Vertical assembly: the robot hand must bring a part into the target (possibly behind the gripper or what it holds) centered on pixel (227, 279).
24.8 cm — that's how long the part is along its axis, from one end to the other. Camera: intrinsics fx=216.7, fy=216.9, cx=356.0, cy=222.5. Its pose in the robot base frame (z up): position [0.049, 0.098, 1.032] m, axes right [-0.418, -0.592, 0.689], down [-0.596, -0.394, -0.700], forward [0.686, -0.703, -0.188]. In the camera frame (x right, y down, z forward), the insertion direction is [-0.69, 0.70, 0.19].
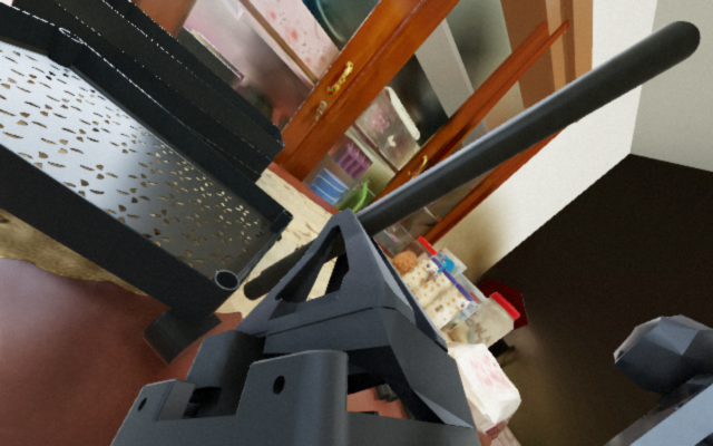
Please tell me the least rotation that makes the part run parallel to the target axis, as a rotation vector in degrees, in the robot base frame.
[-7, 13, 0]
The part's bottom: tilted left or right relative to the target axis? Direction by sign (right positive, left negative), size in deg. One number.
-13
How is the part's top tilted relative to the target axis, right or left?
right
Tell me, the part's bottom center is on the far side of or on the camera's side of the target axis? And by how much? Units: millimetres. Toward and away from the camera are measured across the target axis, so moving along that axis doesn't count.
far side, 0.3 mm
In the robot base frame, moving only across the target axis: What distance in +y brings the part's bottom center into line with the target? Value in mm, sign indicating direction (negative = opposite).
14.4
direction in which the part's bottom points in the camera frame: [-0.83, 0.50, 0.25]
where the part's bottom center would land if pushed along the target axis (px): (248, 294)
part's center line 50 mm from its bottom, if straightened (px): (296, 242)
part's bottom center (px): (251, 291)
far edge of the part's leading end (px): (256, 285)
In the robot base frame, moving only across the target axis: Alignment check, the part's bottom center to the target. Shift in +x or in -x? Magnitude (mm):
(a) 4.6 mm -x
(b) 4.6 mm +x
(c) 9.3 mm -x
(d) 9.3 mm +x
d
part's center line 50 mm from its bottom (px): (306, 258)
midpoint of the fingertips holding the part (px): (349, 221)
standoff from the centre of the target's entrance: 3.3 mm
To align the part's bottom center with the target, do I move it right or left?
left
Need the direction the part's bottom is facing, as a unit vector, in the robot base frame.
[0.22, 0.12, -0.97]
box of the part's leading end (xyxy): [242, 282, 259, 300]
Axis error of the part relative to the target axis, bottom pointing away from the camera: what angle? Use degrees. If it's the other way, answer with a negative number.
7
